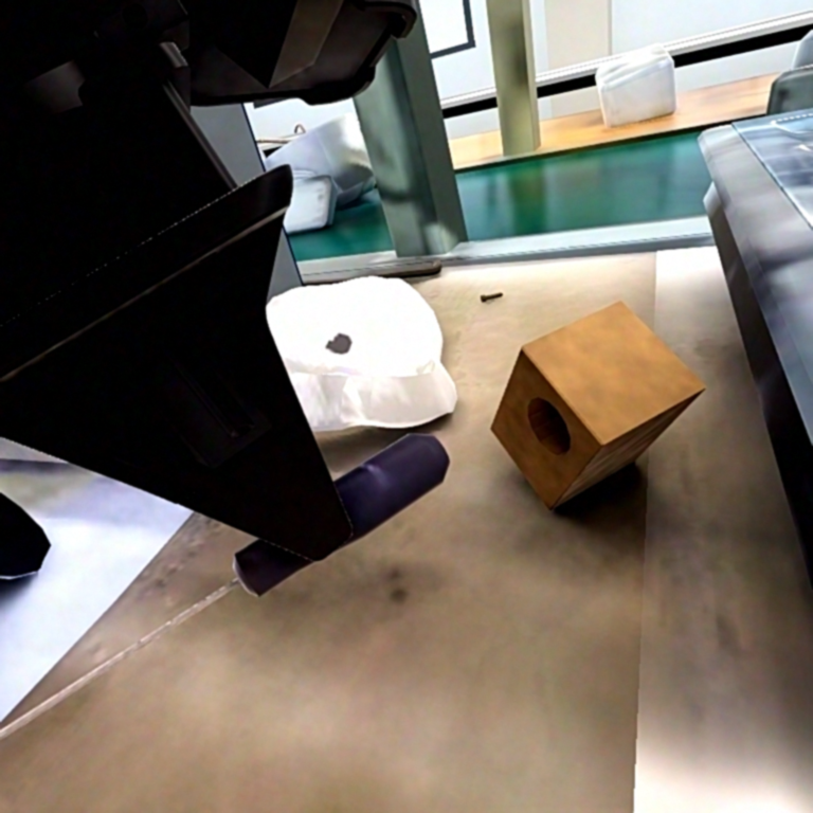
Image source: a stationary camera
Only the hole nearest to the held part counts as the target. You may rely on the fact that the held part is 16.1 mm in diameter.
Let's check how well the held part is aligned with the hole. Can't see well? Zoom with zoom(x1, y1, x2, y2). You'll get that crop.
zoom(240, 270, 630, 660)
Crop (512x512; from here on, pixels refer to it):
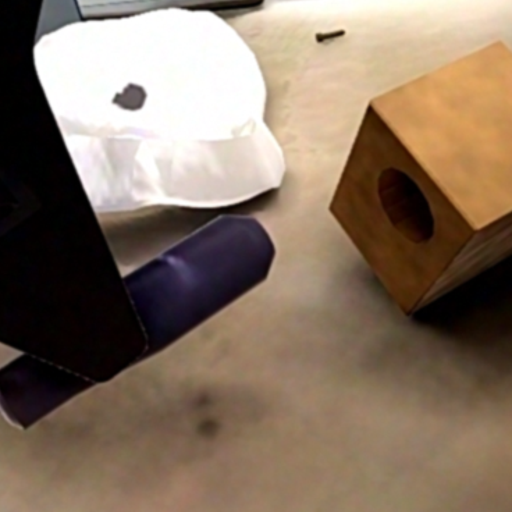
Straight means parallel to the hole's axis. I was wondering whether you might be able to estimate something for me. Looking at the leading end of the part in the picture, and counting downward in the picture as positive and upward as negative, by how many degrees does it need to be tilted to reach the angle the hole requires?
+6°
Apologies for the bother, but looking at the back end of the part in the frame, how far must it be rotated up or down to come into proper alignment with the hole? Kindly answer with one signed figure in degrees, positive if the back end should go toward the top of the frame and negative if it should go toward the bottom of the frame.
+6°
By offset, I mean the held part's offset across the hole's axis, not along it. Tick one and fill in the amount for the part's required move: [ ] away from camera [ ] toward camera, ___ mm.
Toward camera, 6.8 mm
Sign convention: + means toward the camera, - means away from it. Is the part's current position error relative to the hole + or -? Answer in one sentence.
The error is -.
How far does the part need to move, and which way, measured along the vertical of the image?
7.6 mm toward the bottom
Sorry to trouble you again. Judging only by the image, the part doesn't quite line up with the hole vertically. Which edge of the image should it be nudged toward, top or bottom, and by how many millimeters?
Bottom, 7.6 mm
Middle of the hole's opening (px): (404, 206)
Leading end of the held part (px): (261, 236)
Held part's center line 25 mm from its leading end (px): (156, 305)
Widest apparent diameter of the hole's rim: 85 px
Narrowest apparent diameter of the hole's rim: 42 px
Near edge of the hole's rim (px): (425, 196)
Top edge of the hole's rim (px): (383, 168)
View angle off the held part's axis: 73°
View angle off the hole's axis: 61°
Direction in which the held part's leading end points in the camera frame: [0.82, -0.50, 0.29]
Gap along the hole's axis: 27.8 mm
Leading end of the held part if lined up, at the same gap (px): (289, 266)
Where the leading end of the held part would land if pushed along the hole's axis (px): (372, 180)
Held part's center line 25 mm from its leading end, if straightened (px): (149, 292)
